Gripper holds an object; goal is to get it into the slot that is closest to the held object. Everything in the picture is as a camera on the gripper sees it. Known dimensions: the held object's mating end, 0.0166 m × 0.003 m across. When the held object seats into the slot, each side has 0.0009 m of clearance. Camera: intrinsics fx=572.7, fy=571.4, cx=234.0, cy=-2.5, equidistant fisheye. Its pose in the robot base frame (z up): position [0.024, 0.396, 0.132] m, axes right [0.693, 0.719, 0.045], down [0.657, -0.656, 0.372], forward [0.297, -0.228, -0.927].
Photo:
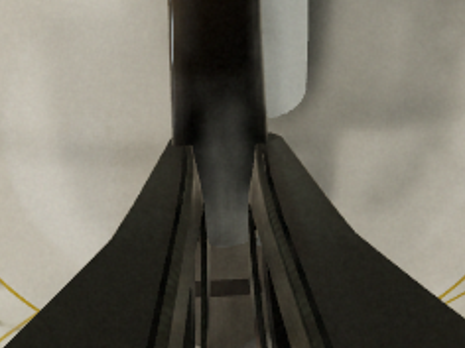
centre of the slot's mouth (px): [218, 288]
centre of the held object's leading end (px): [225, 241]
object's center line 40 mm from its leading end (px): [215, 66]
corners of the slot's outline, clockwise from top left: [175, 281], [261, 277], [263, 293], [175, 298]
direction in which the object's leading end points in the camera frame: [0.03, 0.91, 0.42]
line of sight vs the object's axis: 41°
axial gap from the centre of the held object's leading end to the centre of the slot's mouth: 16 mm
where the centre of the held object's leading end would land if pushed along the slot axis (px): [228, 290]
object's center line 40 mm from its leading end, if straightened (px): [214, 60]

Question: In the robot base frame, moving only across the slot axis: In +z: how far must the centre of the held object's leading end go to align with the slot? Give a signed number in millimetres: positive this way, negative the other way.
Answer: -1

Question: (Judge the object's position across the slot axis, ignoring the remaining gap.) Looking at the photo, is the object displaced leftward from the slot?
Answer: No

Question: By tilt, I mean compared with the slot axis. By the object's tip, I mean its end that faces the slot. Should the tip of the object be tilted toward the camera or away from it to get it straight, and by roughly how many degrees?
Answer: Toward the camera, 3°

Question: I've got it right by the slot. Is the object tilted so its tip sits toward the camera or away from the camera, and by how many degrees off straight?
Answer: Tip away from the camera, 3°

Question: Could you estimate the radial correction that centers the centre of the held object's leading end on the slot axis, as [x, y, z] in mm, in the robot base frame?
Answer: [-1.3, -1.5, -0.9]

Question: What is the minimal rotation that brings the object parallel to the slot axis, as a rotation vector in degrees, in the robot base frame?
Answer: [-2, -2, 0]

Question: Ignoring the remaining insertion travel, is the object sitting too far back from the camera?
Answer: No.

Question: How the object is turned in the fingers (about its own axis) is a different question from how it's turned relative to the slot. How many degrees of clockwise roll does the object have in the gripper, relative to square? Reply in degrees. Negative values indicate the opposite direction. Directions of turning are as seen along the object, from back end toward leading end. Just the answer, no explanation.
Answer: 1

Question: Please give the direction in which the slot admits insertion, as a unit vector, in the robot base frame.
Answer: [0.74, -0.67, 0.00]
